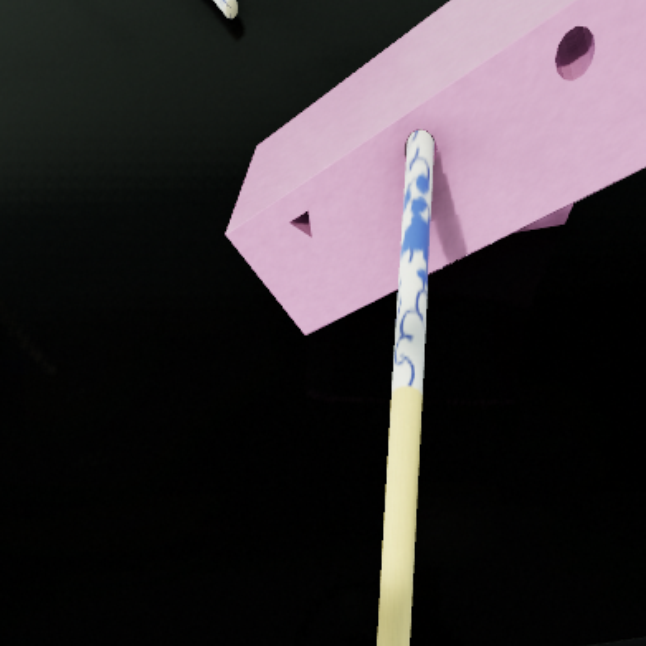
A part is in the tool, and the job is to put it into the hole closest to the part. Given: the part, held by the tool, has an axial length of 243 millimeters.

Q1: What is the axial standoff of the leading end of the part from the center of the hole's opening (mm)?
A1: 0.7 mm
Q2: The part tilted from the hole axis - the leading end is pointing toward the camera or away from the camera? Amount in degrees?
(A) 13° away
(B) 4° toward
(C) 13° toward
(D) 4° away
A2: C
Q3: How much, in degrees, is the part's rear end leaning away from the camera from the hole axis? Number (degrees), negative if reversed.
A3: 13
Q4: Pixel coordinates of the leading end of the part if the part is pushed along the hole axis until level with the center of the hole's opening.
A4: [420, 141]
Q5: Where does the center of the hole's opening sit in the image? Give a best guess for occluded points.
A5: [420, 150]
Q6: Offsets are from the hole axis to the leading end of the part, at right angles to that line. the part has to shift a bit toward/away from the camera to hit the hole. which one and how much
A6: away, 1.9 mm
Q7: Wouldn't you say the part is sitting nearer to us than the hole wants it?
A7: Yes
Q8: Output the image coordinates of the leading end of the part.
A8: [420, 143]
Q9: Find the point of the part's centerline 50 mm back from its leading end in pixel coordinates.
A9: [412, 303]
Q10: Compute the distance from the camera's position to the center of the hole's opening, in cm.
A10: 17.4 cm
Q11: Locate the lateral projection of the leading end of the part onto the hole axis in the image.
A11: [420, 151]
